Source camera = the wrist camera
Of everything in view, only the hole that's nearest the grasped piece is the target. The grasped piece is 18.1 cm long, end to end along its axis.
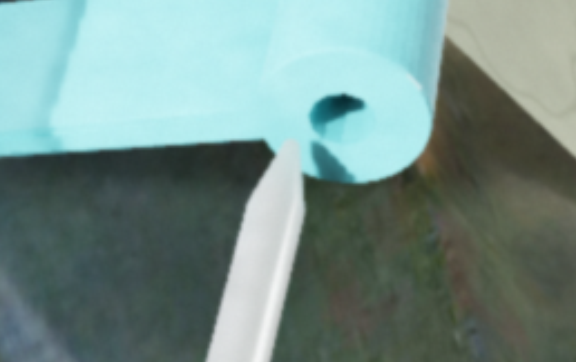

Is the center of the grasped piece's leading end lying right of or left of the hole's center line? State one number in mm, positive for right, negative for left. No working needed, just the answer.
-4.4

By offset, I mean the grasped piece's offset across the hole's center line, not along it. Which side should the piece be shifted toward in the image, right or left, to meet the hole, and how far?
Right, 4.4 mm

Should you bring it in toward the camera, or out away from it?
In toward the camera

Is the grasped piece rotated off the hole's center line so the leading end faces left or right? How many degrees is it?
2° right

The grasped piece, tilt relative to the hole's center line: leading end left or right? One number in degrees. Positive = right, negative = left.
+2

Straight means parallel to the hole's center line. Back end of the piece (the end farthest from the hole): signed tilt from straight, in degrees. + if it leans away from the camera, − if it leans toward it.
9°

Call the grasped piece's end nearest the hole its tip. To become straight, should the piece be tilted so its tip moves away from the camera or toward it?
It should be tilted so its tip moves away from the camera.
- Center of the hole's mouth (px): (342, 119)
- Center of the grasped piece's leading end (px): (292, 144)
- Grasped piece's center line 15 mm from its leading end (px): (260, 266)
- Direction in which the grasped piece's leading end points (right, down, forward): [0.24, -0.81, 0.53]
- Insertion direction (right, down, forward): [0.20, -0.73, 0.66]
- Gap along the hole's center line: 3.2 mm
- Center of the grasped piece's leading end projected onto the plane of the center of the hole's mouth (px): (296, 122)
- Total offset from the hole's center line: 4.7 mm
